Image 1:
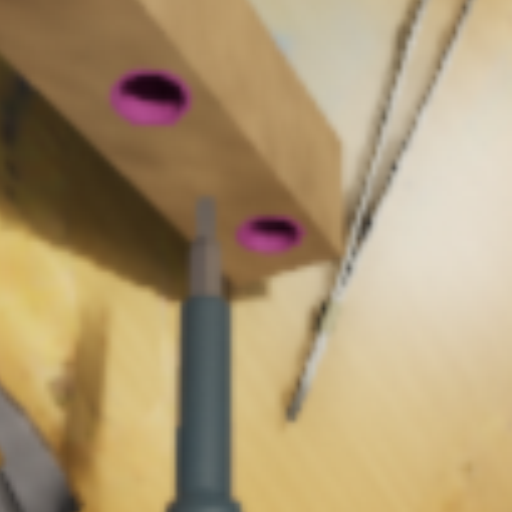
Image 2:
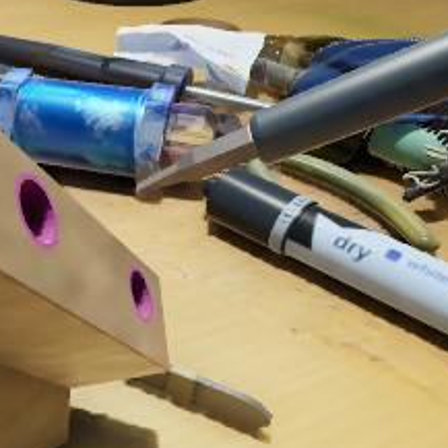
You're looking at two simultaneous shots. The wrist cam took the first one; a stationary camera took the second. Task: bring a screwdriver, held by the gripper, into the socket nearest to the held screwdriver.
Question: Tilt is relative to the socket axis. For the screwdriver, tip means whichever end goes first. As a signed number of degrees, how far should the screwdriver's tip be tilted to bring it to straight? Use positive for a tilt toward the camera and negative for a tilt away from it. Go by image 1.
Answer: +2°
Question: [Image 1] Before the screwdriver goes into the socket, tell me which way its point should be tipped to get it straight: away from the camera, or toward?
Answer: Toward
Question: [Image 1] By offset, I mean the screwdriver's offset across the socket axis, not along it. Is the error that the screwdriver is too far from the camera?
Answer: Yes
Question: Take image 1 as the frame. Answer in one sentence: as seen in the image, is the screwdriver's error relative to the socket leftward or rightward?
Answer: Its error is rightward.
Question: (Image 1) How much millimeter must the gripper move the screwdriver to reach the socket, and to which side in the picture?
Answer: 8.4 mm to the left
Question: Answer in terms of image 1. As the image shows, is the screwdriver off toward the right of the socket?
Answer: Yes
